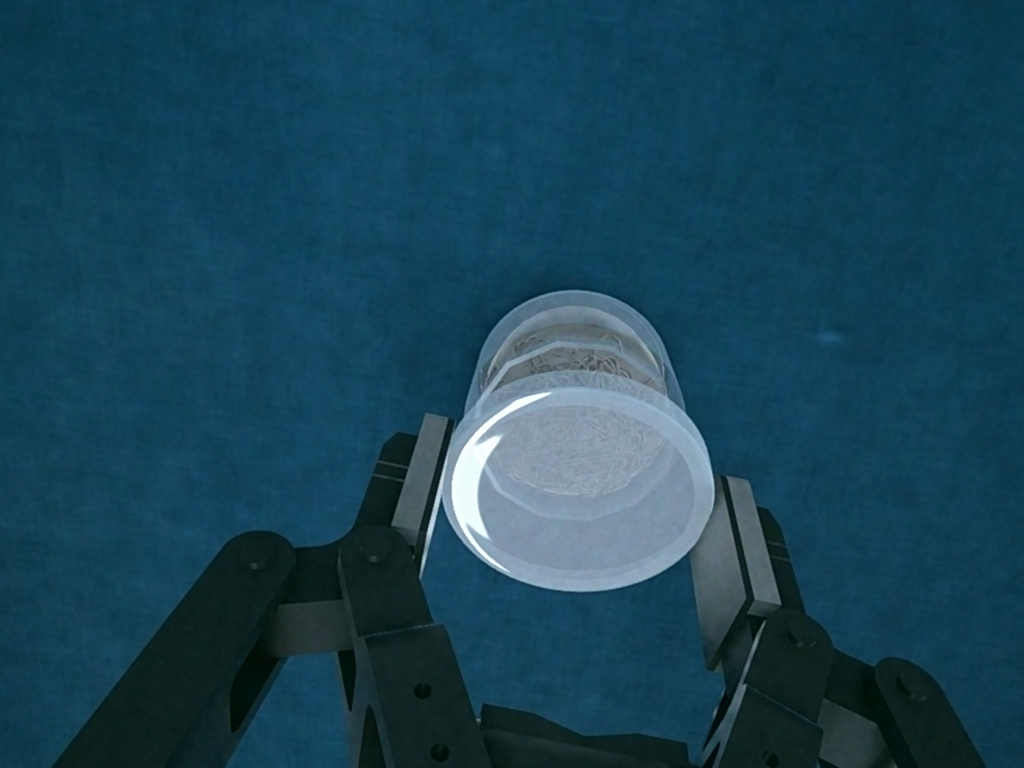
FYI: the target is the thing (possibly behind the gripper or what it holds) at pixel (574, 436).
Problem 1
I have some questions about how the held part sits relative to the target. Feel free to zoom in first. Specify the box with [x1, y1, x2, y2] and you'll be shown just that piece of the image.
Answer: [260, 170, 760, 670]
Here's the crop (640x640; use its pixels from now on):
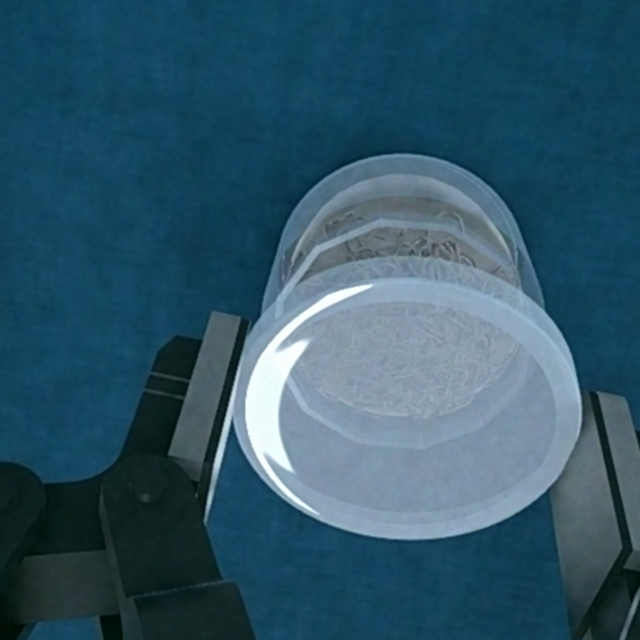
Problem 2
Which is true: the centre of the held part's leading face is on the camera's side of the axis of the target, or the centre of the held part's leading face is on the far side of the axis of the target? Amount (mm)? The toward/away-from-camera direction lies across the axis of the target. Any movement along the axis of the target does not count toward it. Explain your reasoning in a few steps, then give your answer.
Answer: Leading end at (404, 396), target at (402, 340)
Gap along the axis ≈ 25.6 mm
Pushed straight on, it lands at (402, 329)
Its miss has a component of 11.4 px towards the camera
Scale that way ≈ 4.35 px/mm
Offset = 11.4 / 4.35 = 2.6 mm
=> Camera's side, 2.6 mm
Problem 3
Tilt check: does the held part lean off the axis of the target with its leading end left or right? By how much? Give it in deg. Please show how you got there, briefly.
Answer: Leading end at (404, 396)
10 mm back along its center line: (403, 435)
If it were straight, that would be at (405, 428)
The difference has a component of 2.1 px left
At about 5.92 px/mm, that's 2.1 / 5.92 = 0.4 mm
Its tail end leans asin(0.4 / 10) = 2° that way, so its leading end points right
=> Right, 2°
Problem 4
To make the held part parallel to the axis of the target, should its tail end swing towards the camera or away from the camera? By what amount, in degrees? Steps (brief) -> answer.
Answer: If it were straight, the held part would be seen about 32° from end-on
It's seen about 41° from end-on
Its tail end leans 41 - 32 = 9° away from the camera, so its leading end points towards the camera
=> Towards, 9°
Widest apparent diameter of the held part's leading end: 338 px
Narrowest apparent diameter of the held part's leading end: 255 px
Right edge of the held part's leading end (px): (576, 397)
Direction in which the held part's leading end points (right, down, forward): [0.08, -0.56, 0.82]
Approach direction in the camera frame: [0.06, -0.42, 0.91]
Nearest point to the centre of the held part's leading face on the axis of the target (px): (404, 409)
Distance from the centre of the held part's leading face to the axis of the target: 2.6 mm
